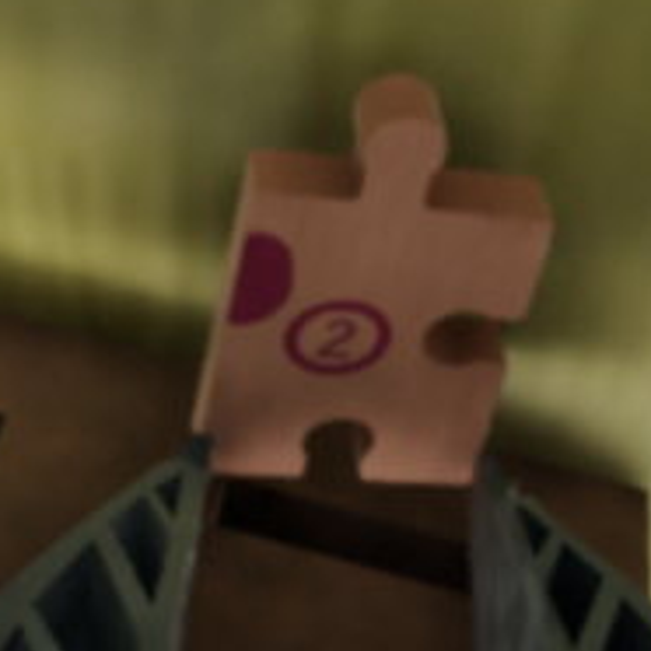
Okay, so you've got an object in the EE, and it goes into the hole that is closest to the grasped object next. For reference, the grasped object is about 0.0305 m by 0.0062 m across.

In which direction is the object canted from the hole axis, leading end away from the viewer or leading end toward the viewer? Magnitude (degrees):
Away, 6°

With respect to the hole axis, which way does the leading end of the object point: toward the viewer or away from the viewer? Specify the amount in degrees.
Away, 6°

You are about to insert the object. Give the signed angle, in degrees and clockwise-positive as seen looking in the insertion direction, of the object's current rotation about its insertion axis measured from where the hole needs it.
-17°

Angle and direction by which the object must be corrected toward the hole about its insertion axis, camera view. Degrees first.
17° clockwise

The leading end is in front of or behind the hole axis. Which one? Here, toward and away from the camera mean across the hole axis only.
Behind

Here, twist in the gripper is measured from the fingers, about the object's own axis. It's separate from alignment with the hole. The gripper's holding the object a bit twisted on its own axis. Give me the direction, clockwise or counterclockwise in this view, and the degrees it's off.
Counterclockwise, 8°

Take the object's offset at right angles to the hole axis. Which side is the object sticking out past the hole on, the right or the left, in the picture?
left

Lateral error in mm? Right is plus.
-5.4 mm

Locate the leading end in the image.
x=331, y=456

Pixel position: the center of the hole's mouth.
x=356, y=537

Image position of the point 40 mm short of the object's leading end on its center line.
x=424, y=173

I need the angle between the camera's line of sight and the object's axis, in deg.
41°

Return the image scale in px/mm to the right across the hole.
9.0

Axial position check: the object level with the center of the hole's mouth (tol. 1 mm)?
No

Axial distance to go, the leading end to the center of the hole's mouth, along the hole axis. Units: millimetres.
8.6 mm

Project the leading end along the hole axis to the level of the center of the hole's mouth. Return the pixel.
x=315, y=509

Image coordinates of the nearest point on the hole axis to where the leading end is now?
x=374, y=485

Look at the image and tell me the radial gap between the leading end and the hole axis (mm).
5.8 mm
